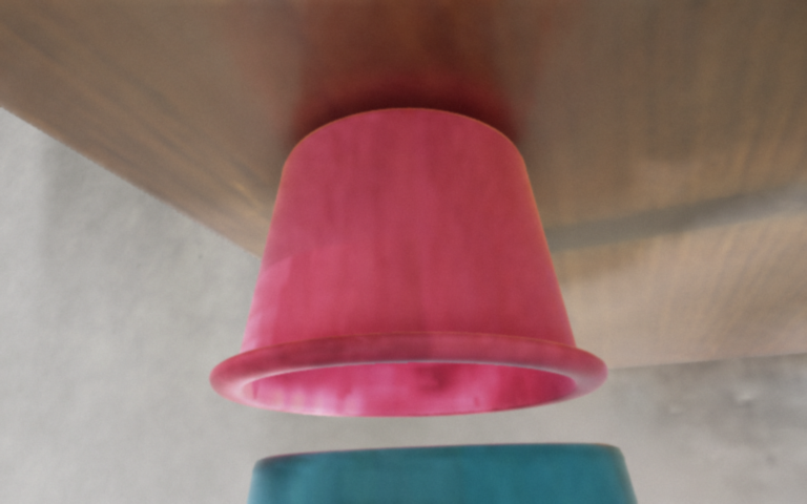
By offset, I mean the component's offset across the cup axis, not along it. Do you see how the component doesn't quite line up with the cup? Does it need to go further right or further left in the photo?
It needs to go further left.

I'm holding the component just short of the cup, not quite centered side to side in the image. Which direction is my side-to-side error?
Rightward.

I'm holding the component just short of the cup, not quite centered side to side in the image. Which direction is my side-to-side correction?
Leftward.

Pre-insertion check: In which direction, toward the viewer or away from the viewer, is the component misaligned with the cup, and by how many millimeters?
Toward the viewer, 9.7 mm

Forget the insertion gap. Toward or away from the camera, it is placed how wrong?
Too much toward the camera

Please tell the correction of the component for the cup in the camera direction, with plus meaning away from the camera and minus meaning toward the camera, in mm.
+9.7 mm
